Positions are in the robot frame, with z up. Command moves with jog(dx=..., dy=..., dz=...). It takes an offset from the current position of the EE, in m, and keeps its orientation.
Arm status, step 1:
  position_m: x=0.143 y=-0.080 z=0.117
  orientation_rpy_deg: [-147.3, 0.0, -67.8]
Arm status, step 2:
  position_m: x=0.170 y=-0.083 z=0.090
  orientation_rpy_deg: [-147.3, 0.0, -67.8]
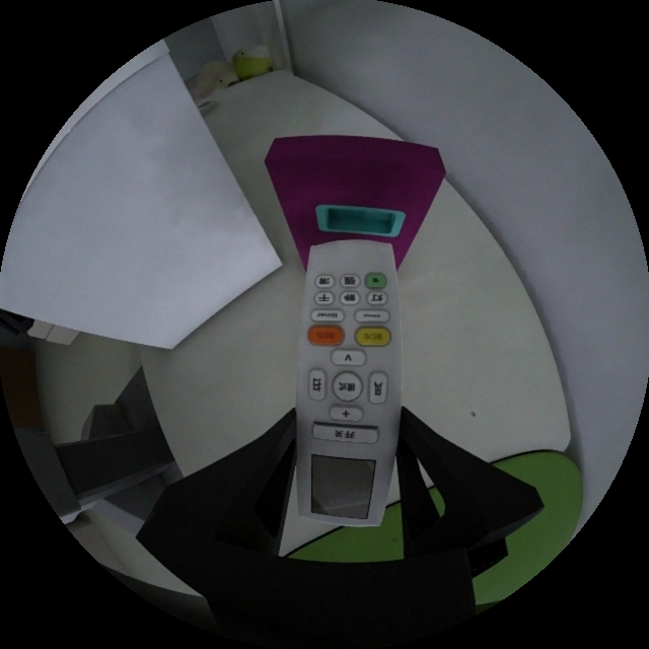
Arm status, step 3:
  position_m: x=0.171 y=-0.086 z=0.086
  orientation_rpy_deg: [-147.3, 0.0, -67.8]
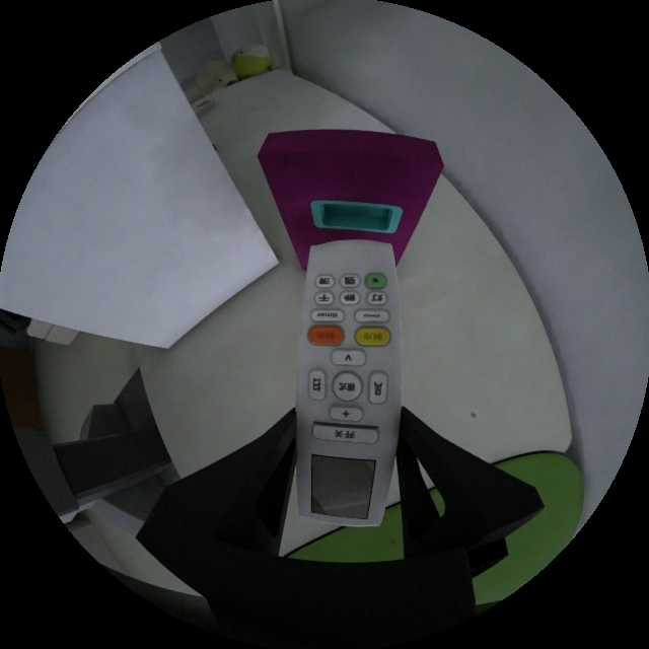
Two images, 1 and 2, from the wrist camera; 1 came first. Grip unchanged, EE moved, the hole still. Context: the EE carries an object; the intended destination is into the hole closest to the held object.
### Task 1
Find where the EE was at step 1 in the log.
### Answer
x=0.143 y=-0.080 z=0.117
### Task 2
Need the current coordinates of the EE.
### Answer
x=0.171 y=-0.086 z=0.086
